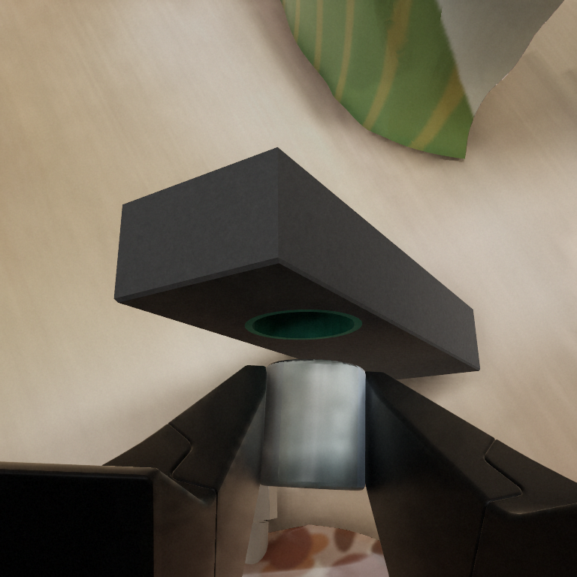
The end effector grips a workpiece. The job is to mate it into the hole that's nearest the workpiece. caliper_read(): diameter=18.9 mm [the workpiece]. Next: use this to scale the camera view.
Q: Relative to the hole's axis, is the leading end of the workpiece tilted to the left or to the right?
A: right
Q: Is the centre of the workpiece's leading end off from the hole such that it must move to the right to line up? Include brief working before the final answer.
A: Leading end at (315, 368), hole at (303, 326)
Gap along the axis ≈ 8.3 mm
Pushed straight in, it lands at (314, 326)
Its miss has a component of 10.9 px to the right
Scale that way ≈ 5.15 px/mm
Offset = 10.9 / 5.15 = 2.1 mm
Final answer: no
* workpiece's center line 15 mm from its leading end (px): (312, 450)
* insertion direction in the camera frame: [-0.01, -0.95, 0.32]
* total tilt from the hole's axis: 4°
